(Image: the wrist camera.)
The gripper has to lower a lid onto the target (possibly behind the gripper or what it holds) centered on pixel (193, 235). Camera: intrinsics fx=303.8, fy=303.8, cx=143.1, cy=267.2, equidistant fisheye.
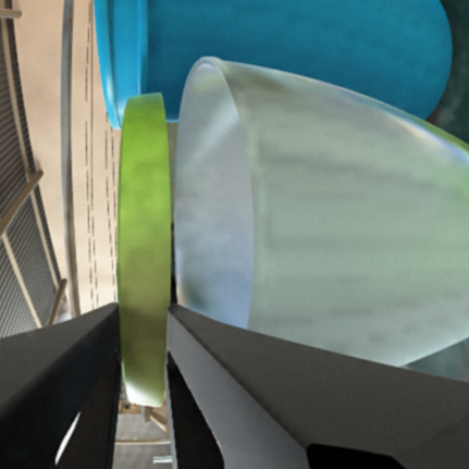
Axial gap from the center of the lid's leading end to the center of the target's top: 13 mm
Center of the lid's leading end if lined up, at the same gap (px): (160, 235)
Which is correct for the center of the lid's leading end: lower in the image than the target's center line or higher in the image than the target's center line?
Lower
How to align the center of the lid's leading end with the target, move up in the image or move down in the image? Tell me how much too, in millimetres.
6 mm up
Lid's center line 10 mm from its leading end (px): (136, 249)
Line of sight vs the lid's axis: 87 degrees
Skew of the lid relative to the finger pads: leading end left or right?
Right
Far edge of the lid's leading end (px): (153, 247)
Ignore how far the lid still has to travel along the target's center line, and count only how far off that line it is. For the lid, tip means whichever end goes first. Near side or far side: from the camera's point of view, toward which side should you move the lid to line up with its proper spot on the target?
Near side
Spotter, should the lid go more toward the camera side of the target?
Yes
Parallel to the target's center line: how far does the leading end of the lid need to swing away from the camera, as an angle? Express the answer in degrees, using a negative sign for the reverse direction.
1
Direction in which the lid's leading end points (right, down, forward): [1.00, 0.00, 0.00]
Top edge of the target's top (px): (185, 82)
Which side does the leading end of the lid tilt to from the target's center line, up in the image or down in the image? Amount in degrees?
1 degree down
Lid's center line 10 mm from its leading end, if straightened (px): (136, 250)
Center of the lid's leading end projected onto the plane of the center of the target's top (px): (186, 249)
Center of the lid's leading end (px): (158, 249)
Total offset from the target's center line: 20 mm
